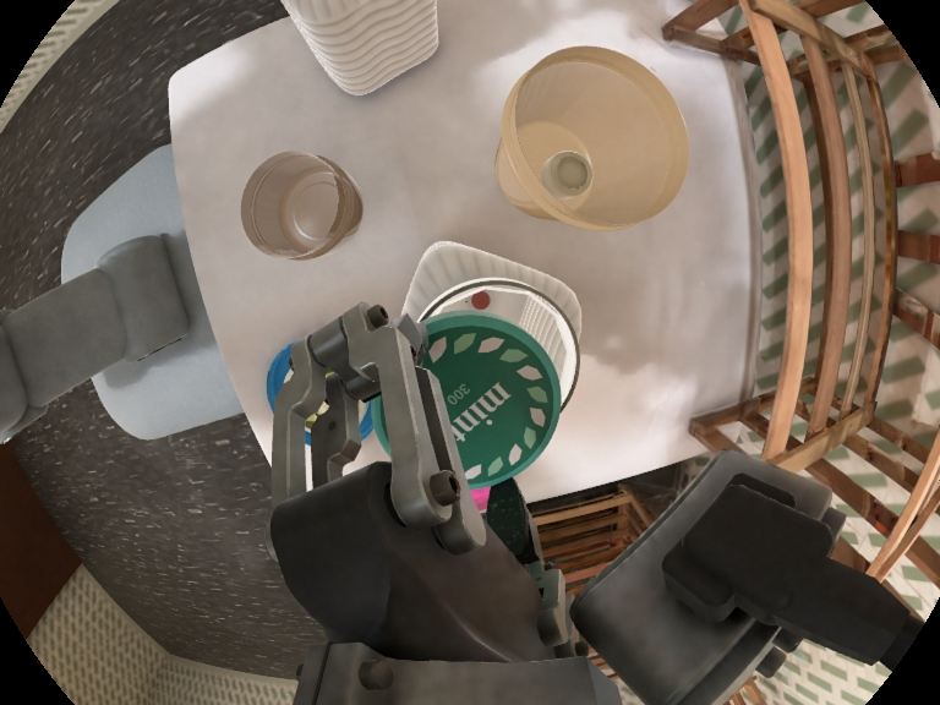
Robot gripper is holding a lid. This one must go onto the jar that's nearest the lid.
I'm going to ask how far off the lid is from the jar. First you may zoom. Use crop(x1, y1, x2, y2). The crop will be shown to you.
crop(250, 190, 630, 570)
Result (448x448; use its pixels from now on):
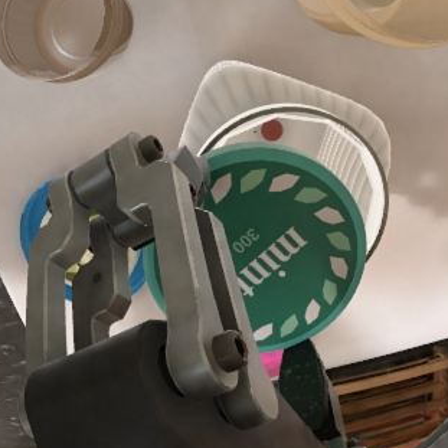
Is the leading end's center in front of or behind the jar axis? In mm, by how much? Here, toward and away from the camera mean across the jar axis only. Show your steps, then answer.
Leading end at (254, 249), jar at (289, 213)
Gap along the axis ≈ 3.3 mm
Pushed straight on, it lands at (254, 246)
Its miss has a component of 22.1 px away from the viewer
Scale that way ≈ 2.25 px/mm
Offset = 22.1 / 2.25 = 9.8 mm
Answer: 9.8 mm behind
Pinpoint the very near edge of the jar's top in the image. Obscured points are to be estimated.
(262, 109)
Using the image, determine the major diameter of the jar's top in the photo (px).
209
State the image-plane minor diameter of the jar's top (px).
194
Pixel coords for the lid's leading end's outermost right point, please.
(357, 219)
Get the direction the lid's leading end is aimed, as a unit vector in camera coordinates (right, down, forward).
[-0.10, -0.27, 0.96]
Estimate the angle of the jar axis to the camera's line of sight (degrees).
22
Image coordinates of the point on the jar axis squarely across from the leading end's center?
(290, 216)
